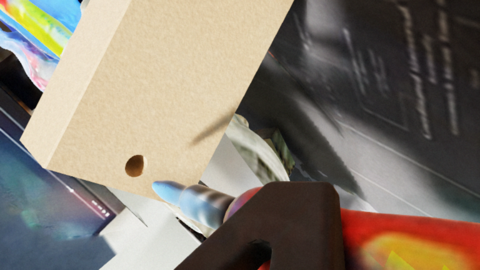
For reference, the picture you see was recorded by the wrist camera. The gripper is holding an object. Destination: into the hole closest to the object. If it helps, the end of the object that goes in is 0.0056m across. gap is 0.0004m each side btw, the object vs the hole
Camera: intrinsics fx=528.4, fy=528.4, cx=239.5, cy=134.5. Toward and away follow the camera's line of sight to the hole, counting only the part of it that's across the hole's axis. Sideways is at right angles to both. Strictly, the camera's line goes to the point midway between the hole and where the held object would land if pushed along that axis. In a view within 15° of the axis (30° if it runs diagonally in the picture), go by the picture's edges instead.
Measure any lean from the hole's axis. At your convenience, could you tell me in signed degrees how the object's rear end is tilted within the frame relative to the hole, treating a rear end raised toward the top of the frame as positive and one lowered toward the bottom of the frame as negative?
+12°
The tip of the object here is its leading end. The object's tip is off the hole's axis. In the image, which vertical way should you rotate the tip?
Up
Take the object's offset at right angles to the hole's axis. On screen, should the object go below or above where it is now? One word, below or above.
above
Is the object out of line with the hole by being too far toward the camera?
No
